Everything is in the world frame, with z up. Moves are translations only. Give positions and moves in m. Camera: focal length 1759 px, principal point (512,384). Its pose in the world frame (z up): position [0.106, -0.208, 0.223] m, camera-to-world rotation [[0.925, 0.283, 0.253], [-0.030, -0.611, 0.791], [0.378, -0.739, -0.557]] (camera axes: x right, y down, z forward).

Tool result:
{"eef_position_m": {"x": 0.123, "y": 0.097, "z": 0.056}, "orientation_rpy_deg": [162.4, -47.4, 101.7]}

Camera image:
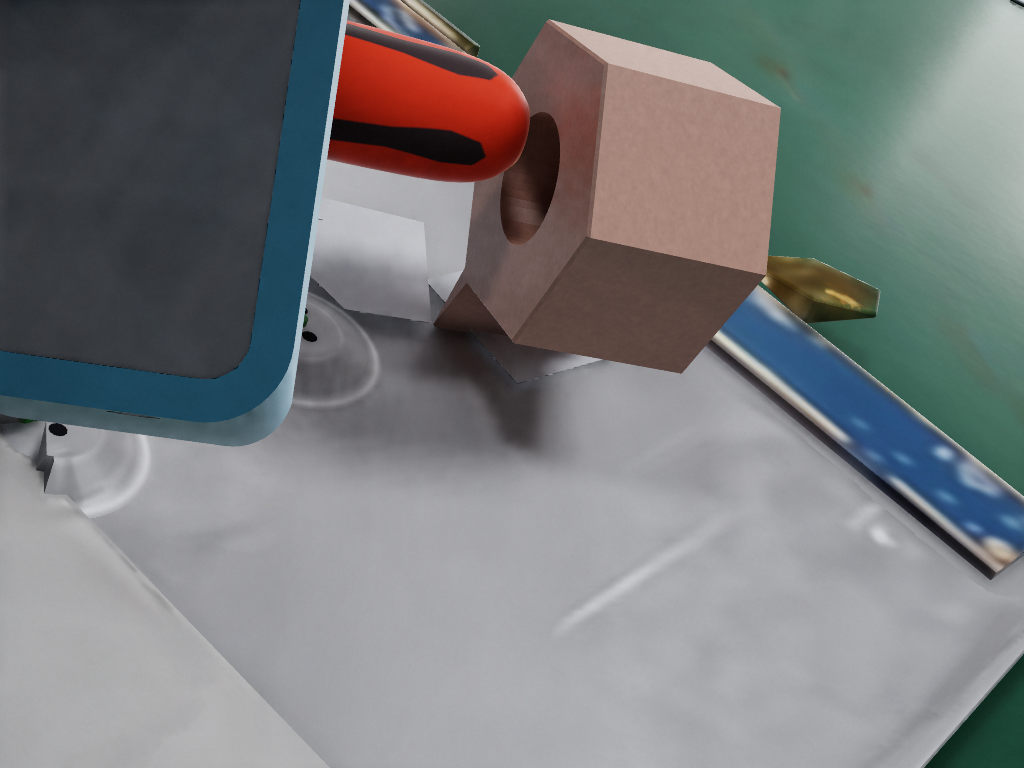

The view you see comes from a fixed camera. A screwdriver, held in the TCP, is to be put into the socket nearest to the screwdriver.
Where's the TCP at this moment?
{"x": 0.123, "y": 0.097, "z": 0.056}
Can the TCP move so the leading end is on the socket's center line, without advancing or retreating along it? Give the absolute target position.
{"x": 0.124, "y": 0.094, "z": 0.048}
